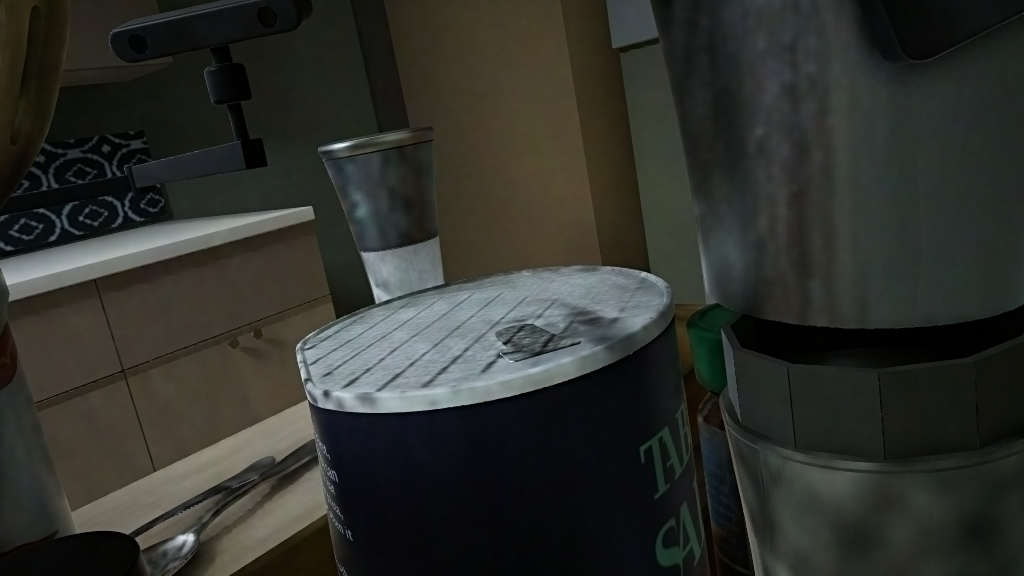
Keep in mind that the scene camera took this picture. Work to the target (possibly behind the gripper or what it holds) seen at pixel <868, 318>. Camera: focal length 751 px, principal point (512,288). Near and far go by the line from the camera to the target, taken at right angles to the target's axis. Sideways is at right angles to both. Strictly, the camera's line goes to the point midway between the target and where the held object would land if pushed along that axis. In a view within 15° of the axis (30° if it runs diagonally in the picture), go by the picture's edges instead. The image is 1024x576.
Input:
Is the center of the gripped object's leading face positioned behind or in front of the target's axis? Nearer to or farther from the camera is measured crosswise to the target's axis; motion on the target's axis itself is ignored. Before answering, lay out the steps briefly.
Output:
Leading end at (857,283), target at (868,318)
Gap along the axis ≈ 3.4 mm
Pushed straight on, it lands at (859,303)
Its miss has a component of 15.5 px away from the viewer
Scale that way ≈ 1.93 px/mm
Offset = 15.5 / 1.93 = 8.0 mm
=> behind
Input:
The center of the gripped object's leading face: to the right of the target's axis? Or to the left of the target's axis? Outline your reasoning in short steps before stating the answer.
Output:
Leading end at (857,283), target at (868,318)
Gap along the axis ≈ 3.4 mm
Pushed straight on, it lands at (859,303)
Its miss has a component of 7.9 px to the left
Scale that way ≈ 6.96 px/mm
Offset = 7.9 / 6.96 = 1.1 mm
=> left
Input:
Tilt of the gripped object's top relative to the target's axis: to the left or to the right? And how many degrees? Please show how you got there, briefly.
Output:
Leading end at (857,283)
30 mm back along its center line: (857,93)
If it were straight, that would be at (843,95)
The difference has a component of 15.1 px to the right
At about 7.24 px/mm, that's 15.1 / 7.24 = 2.1 mm
Its top leans asin(2.1 / 30) = 4° that way, so its leading end points to the left
=> right, 4°
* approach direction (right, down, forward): [0.18, 0.96, 0.23]
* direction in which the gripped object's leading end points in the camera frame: [0.11, 0.96, 0.24]
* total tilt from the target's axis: 4°
